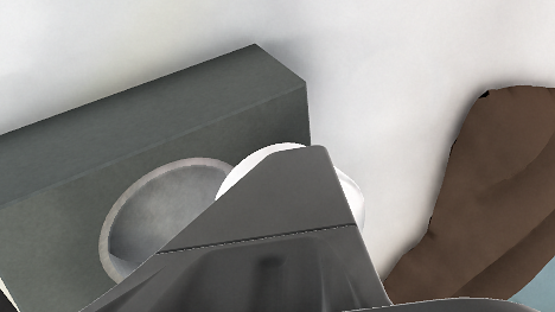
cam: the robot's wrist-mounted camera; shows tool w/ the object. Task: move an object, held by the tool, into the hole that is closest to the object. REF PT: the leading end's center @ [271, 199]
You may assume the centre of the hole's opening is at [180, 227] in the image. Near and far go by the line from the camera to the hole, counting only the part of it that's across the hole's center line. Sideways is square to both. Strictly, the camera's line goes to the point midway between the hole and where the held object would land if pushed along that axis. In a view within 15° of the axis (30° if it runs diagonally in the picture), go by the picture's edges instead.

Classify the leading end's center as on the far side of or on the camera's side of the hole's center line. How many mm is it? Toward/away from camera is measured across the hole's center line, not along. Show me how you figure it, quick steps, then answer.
Leading end at [271, 199], hole at [180, 227]
Gap along the axis ≈ 15.0 mm
Pushed straight in, it lands at [237, 163]
Its miss has a component of 14.2 px towards the camera
Scale that way ≈ 3.19 px/mm
Offset = 14.2 / 3.19 = 4.5 mm
=> Camera's side, 4.5 mm
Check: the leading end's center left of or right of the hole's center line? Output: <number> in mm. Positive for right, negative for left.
19.0
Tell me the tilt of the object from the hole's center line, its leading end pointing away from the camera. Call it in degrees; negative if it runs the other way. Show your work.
If it were straight, the object would be seen about 48° from end-on
It's seen about 43° from end-on
Its tail end leans 48 - 43 = 5° towards the camera, so its leading end points away from the camera
=> 5
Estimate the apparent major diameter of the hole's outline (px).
150 px
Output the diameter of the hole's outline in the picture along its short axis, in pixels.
104 px
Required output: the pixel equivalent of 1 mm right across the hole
4.5
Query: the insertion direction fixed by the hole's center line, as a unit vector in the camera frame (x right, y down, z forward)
[-0.56, -0.50, 0.67]
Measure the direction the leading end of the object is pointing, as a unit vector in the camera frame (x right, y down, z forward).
[-0.51, -0.45, 0.73]
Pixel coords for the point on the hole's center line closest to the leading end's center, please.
[209, 268]
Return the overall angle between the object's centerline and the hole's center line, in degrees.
5°
